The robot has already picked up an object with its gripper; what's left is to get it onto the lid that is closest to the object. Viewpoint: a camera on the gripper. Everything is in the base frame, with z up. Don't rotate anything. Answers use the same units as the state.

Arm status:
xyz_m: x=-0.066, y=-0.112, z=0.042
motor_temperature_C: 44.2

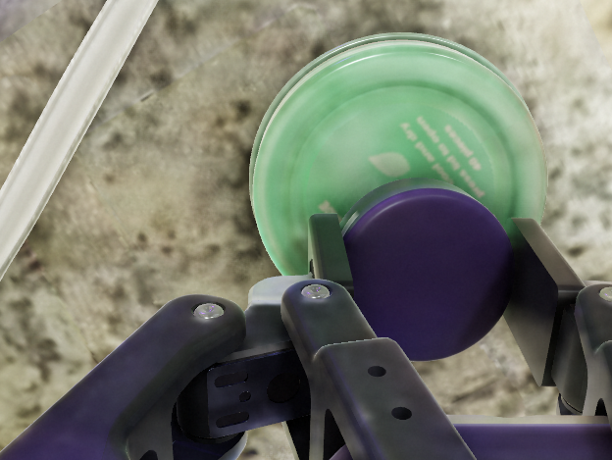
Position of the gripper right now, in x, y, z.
x=-0.066, y=-0.112, z=0.042
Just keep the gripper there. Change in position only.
x=0.000, y=0.000, z=0.000
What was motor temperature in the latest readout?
44.2 C
